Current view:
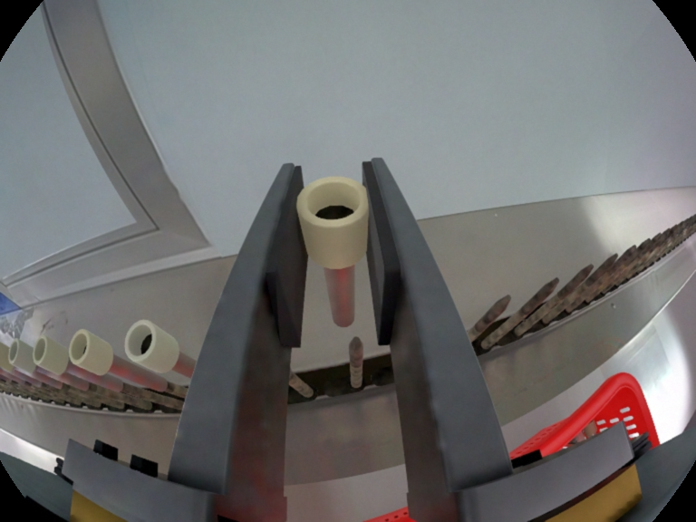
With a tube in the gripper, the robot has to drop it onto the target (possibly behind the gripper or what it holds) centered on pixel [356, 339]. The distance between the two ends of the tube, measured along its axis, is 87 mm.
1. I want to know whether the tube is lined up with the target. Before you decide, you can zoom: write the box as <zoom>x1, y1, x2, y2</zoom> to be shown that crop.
<zoom>280, 270, 380, 370</zoom>
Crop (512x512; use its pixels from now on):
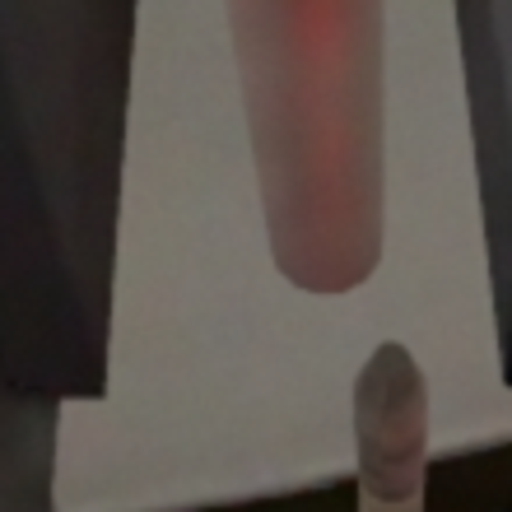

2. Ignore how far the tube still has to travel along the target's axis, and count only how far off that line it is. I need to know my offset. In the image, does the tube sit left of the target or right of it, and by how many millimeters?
Left of it, 6.0 mm

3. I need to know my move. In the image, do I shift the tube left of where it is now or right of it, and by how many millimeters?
Right of it, 6.0 mm

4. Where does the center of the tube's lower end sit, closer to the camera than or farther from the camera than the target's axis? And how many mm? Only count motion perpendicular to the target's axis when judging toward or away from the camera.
11.6 mm farther

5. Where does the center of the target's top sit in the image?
(391, 358)

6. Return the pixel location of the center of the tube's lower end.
(327, 241)

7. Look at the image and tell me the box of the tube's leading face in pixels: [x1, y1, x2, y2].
[270, 191, 383, 293]

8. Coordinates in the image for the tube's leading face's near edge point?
(329, 295)

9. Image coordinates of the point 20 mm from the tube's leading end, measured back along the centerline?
(319, 160)

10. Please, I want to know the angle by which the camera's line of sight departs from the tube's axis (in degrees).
22

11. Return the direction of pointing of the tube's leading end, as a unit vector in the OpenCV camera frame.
[0.02, 0.56, 0.83]

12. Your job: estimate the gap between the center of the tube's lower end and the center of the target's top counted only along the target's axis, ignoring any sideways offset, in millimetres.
6.1

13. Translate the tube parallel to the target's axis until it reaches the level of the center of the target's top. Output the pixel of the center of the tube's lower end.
(329, 263)

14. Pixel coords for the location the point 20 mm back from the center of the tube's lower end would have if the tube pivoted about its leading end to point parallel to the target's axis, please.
(318, 158)
